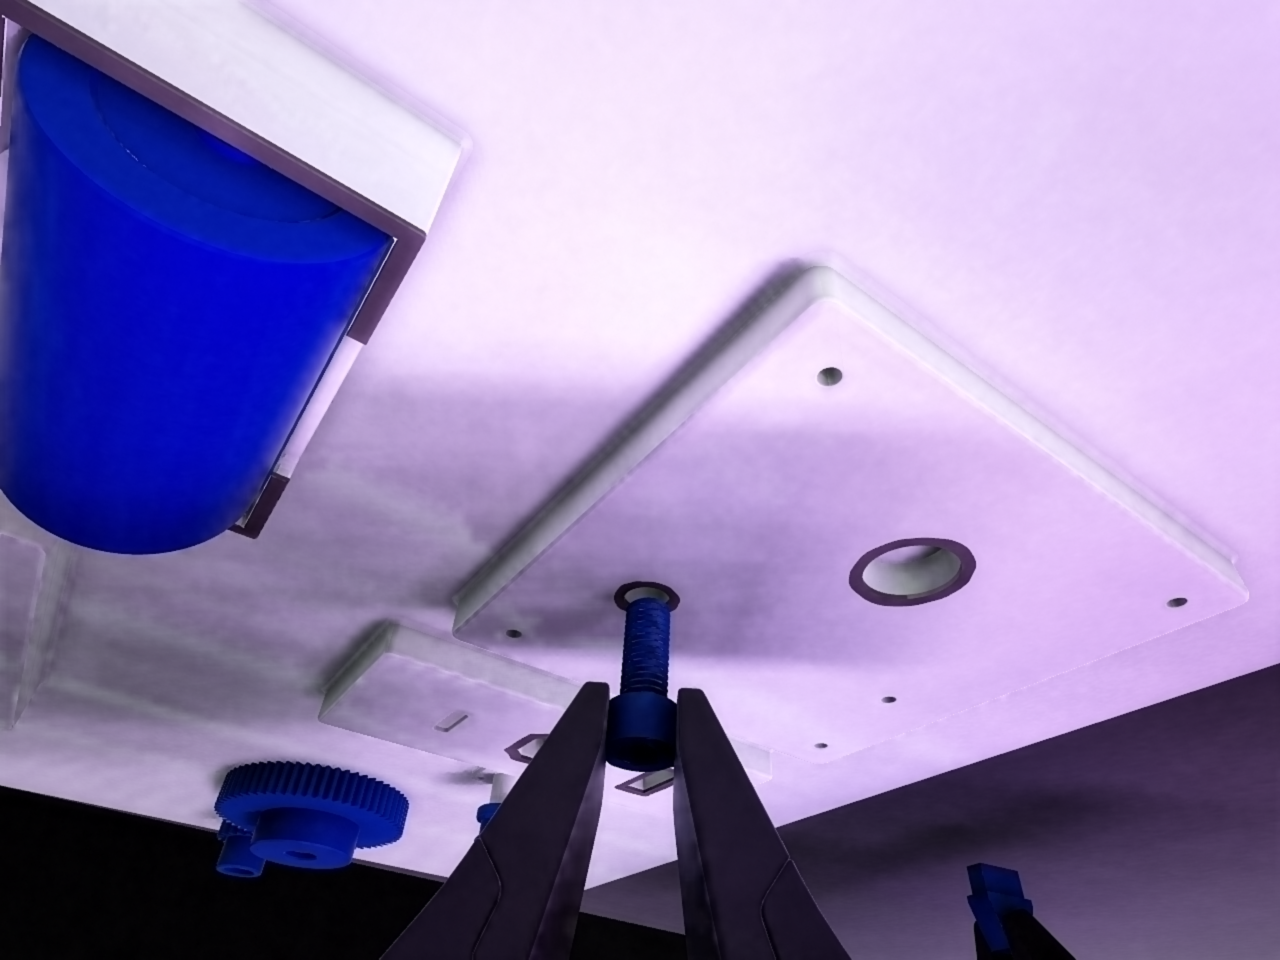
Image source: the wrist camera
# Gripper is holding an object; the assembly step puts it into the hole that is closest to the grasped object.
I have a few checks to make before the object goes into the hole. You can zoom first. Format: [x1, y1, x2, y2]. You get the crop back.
[460, 540, 720, 800]
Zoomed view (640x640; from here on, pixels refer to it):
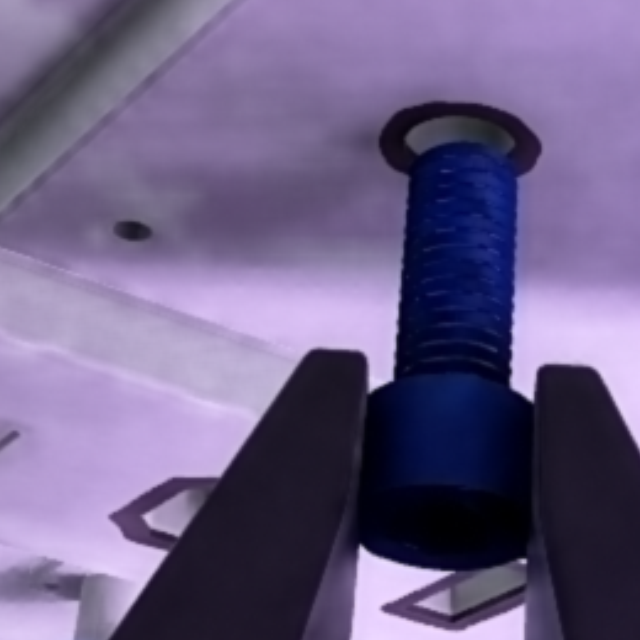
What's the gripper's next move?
Tilt the object's rear end 4° away from the camera, pivoting on its leading end. Move the object 3.2 mm away from the camera. Then guide it straight in.
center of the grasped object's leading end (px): (464, 173)
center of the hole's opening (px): (459, 147)
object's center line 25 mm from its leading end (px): (446, 485)
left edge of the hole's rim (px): (403, 144)
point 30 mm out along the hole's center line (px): (443, 524)
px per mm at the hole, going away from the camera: 6.8
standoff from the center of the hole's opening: 4.3 mm
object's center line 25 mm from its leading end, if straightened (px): (450, 496)
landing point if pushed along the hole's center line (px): (465, 125)
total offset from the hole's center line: 3.2 mm
